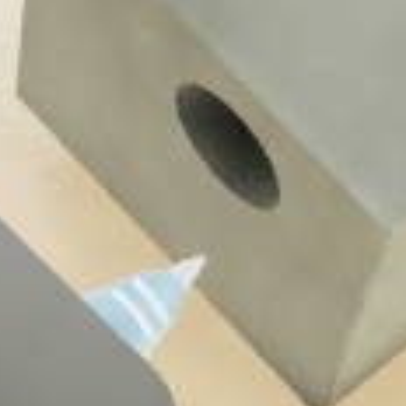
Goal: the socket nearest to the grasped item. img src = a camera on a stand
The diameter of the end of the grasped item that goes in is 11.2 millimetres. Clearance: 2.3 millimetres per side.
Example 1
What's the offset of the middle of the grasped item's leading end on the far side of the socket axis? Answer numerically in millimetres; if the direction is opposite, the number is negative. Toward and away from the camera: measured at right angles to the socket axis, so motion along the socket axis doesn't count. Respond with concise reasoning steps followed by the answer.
Leading end at (202, 258), socket at (227, 146)
Gap along the axis ≈ 8.5 mm
Pushed straight in, it lands at (264, 210)
Its miss has a component of 9.7 px away from the camera
Scale that way ≈ 3.53 px/mm
Offset = 9.7 / 3.53 = 2.7 mm
So: 2.7
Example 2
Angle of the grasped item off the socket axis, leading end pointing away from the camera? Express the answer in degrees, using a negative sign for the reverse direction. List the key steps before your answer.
If it were straight, the grasped item would be seen about 70° from end-on
It's seen about 71° from end-on
Its back end leans 71 - 70 = 1° away from the camera, so its leading end points toward the camera
So: -1
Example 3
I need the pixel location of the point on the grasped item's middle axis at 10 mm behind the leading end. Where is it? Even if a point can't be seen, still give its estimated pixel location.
(129, 316)
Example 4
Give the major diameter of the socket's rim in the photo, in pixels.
155 px
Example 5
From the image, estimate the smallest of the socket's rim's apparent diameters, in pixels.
56 px
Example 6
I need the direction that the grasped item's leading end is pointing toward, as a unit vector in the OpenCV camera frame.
[0.77, -0.59, 0.25]
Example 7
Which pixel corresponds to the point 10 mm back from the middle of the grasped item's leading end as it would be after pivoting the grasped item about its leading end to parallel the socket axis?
(129, 315)
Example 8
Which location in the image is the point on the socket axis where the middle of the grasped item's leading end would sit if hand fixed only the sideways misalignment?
(164, 194)
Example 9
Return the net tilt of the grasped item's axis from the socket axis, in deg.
1°
